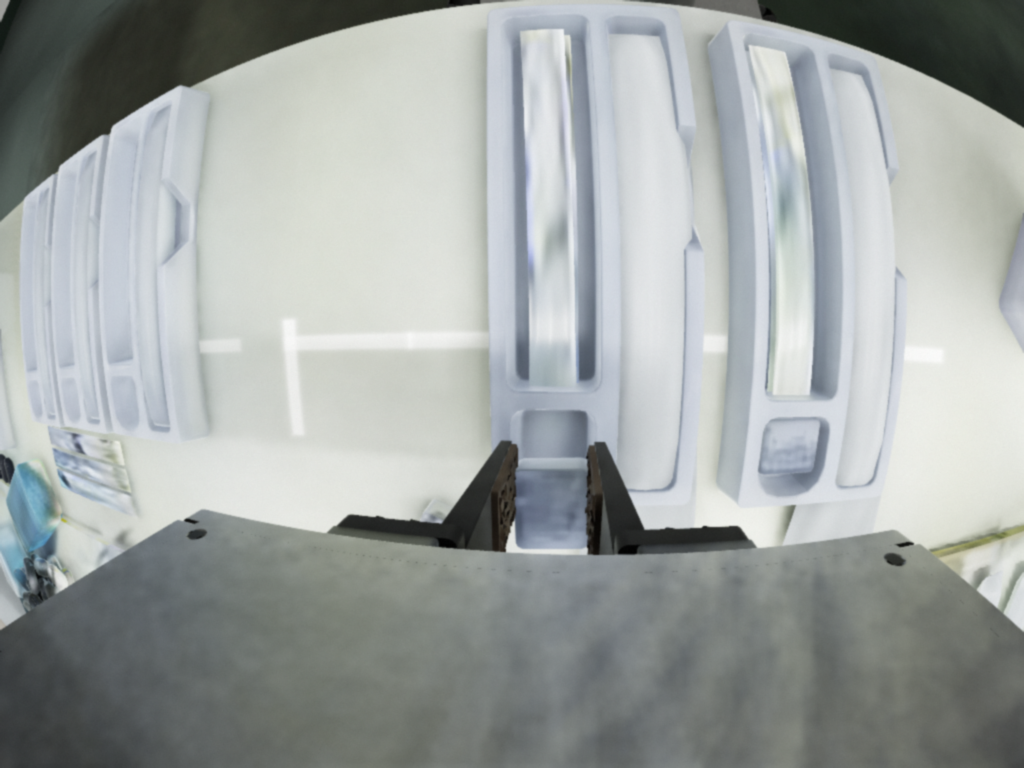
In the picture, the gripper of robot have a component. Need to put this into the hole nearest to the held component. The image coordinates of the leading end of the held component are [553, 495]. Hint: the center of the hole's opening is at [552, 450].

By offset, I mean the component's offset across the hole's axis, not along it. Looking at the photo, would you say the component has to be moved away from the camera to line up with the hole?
No
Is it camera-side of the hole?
No.
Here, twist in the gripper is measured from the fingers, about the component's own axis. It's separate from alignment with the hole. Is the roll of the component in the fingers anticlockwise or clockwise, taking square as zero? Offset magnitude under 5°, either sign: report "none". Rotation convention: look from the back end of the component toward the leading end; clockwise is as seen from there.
none
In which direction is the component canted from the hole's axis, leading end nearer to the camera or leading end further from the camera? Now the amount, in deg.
Further, 4°
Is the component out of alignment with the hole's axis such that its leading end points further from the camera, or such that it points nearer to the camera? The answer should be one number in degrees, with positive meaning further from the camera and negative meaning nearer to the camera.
4
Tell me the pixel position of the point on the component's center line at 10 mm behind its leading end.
[552, 504]
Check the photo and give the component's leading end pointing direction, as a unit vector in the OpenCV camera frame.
[0.13, -0.10, 0.99]
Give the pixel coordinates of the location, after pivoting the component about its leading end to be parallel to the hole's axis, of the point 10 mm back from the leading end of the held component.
[552, 506]
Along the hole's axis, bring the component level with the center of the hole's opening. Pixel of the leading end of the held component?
[555, 474]
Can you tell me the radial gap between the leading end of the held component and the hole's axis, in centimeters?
1.16 cm
